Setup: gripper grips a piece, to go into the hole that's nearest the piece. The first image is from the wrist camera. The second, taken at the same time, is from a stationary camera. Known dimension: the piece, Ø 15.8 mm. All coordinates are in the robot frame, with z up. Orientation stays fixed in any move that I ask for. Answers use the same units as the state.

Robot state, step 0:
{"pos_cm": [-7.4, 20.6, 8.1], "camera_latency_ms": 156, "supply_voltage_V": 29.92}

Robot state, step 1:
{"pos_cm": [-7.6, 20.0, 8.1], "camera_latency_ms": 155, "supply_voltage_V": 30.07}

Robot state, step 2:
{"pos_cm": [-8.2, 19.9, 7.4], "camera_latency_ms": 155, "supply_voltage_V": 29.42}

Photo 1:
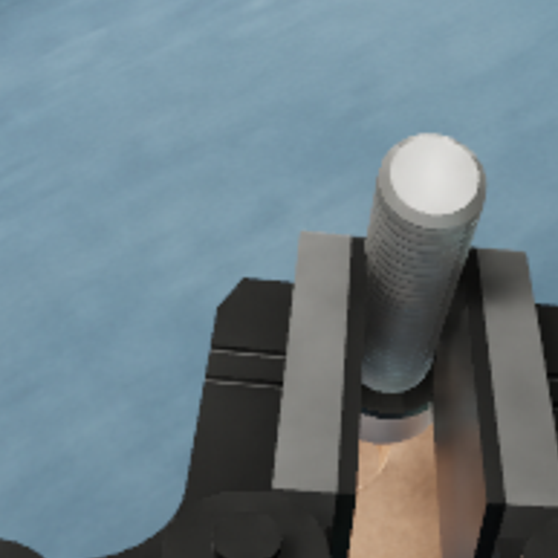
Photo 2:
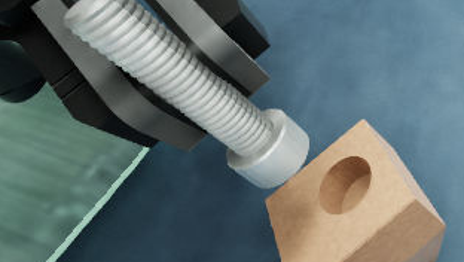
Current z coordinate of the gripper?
7.4 cm
